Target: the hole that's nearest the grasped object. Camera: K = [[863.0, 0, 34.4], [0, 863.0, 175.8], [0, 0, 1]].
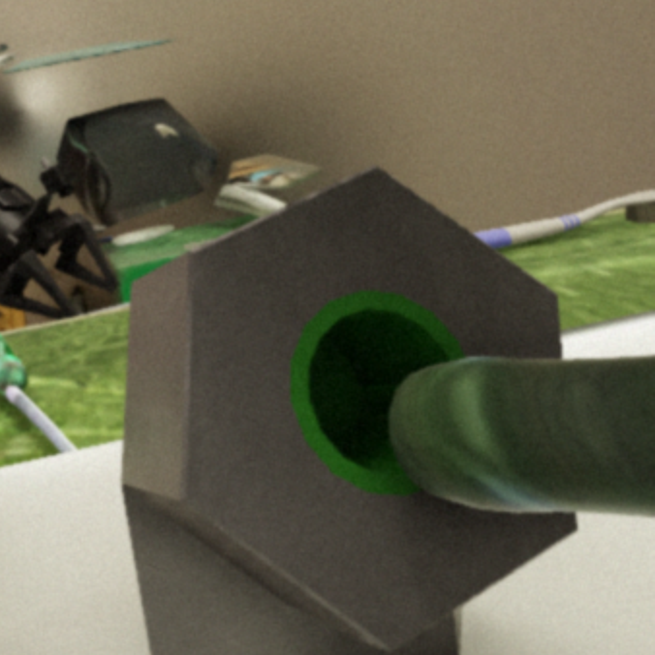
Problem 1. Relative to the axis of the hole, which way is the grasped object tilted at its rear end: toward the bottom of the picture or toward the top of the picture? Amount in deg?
up, 0.2°
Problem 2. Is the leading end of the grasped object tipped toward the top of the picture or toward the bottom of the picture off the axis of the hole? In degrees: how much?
down, 0.2°
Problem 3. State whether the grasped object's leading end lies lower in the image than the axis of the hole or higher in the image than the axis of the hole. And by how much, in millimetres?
lower, 5.3 mm
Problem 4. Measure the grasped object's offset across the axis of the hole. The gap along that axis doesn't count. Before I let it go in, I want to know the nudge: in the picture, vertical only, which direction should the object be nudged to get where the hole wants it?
Up
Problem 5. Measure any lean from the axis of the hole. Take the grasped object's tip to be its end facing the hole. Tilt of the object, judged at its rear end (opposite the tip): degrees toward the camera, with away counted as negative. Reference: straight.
-9.3°
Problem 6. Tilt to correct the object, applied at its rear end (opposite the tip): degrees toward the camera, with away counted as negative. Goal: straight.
9.3°
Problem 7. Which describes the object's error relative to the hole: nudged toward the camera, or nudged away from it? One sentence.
It's nudged away from the camera.
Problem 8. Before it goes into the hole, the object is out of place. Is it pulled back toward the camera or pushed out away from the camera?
Pushed out
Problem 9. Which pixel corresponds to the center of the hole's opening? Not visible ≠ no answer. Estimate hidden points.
(384, 389)
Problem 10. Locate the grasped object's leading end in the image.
(428, 431)
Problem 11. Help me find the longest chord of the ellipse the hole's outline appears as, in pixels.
171 px
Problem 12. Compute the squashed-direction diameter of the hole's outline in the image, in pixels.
144 px
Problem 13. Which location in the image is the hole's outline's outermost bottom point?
(394, 476)
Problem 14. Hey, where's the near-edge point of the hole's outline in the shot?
(307, 390)
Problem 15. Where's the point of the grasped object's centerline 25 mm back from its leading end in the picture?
(614, 434)
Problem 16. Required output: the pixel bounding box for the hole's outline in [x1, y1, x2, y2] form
[308, 309, 458, 474]
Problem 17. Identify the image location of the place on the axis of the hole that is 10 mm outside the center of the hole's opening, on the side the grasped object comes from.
(428, 387)
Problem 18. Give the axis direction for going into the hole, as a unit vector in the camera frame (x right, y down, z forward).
[-0.16, 0.26, 0.95]
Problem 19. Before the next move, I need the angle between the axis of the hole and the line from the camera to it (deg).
30.7°
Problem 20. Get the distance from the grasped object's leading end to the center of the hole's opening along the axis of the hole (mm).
6.7 mm
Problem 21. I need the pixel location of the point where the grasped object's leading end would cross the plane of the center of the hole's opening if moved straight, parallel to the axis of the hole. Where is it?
(397, 430)
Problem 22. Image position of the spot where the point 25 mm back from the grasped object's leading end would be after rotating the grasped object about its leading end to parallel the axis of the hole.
(580, 436)
